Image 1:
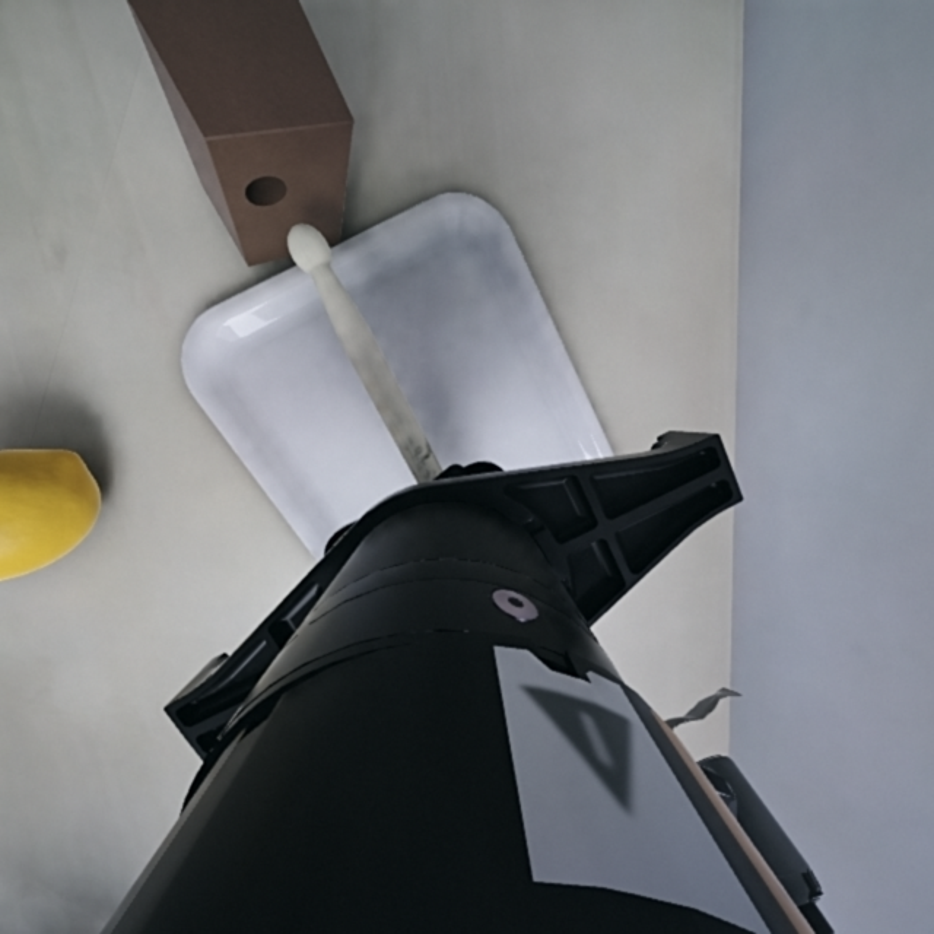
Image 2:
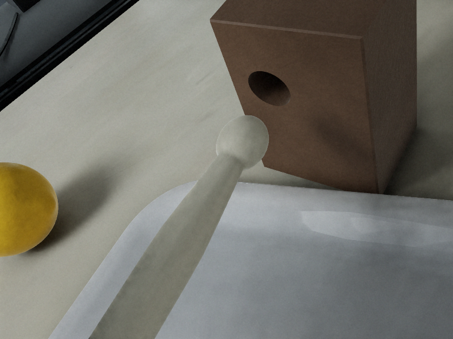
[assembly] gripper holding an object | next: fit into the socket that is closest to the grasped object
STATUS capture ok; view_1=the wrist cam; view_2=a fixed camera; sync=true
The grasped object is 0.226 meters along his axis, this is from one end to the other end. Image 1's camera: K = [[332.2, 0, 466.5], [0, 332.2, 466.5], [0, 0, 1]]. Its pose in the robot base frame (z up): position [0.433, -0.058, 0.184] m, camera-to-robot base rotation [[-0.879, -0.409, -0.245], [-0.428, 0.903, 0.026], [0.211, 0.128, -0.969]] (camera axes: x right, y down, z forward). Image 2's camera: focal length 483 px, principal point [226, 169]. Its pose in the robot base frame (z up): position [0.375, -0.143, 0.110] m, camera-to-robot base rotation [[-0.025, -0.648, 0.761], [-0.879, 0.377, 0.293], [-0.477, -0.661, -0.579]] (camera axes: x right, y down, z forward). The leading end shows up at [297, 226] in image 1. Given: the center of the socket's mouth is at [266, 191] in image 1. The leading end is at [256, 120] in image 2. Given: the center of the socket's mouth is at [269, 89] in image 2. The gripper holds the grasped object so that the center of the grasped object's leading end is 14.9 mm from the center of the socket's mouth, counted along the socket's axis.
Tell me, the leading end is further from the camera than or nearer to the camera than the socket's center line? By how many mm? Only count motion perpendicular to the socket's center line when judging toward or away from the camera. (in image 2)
4 mm nearer

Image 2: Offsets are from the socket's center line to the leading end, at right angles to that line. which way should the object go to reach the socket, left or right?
left

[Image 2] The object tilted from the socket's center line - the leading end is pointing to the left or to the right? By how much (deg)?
3 degrees left

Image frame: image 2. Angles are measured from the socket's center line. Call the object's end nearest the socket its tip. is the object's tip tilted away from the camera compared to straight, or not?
no

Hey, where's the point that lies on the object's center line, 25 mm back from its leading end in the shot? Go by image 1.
[330, 289]

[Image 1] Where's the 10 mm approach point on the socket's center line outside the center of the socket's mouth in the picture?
[280, 218]

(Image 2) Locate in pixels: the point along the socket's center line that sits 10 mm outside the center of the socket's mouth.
[254, 109]

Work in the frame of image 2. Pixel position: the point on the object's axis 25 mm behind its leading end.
[217, 184]

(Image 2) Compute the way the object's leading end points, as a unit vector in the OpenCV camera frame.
[0.48, -0.79, 0.39]

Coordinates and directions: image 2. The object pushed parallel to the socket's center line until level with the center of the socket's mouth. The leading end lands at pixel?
[279, 88]

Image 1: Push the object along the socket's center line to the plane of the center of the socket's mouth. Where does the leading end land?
[276, 187]
